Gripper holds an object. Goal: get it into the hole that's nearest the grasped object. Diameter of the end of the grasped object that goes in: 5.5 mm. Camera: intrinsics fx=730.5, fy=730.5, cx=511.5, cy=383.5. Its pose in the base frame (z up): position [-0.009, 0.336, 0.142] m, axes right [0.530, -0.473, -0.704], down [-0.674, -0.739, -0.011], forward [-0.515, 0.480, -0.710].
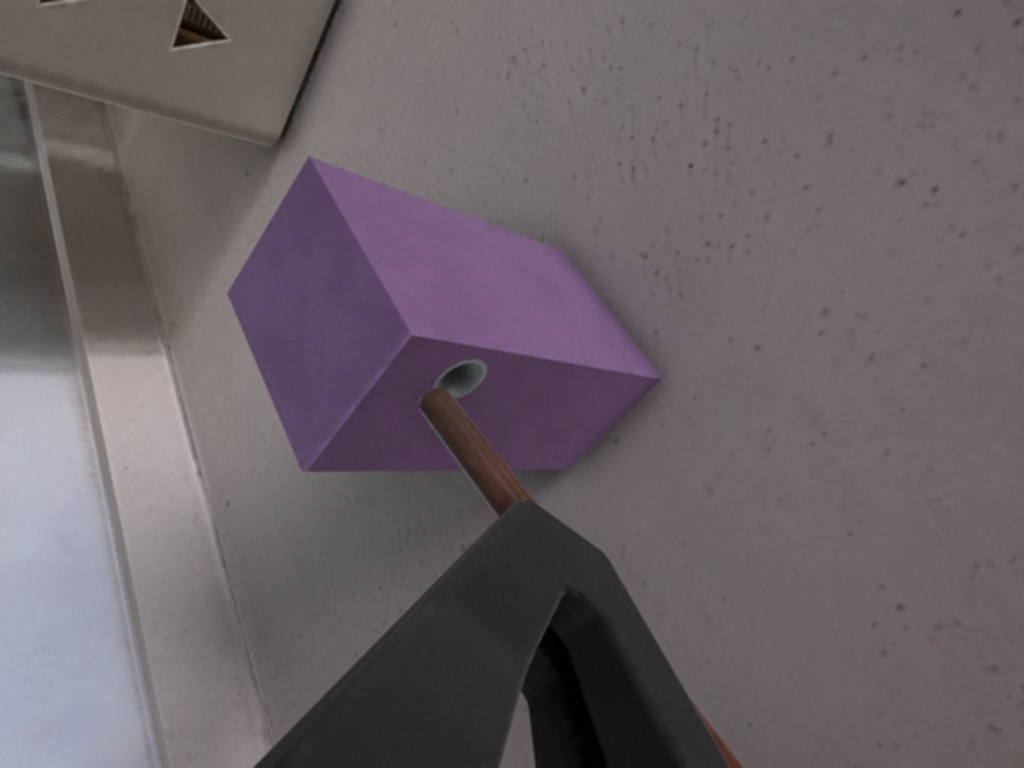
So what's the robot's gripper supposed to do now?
Swing the object's back end 7 degrees left and 9 degrees towards the camera, pivoting on its leading end. Move the object 0.51 cm right and 1.83 cm away from the camera. Then push it straight in.

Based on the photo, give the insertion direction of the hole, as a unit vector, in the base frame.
[0.00, 1.00, 0.00]

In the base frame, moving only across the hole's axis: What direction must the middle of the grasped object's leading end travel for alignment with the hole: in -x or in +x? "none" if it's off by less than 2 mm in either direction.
-x

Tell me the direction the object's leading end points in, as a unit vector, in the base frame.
[0.01, 0.98, 0.20]
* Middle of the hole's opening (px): (460, 380)
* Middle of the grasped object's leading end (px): (430, 395)
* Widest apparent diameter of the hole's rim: 52 px
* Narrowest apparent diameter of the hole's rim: 27 px
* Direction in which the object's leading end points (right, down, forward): [-0.60, -0.74, 0.32]
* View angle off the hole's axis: 59 degrees
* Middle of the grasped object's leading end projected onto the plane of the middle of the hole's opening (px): (399, 341)
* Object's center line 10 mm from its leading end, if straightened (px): (461, 451)
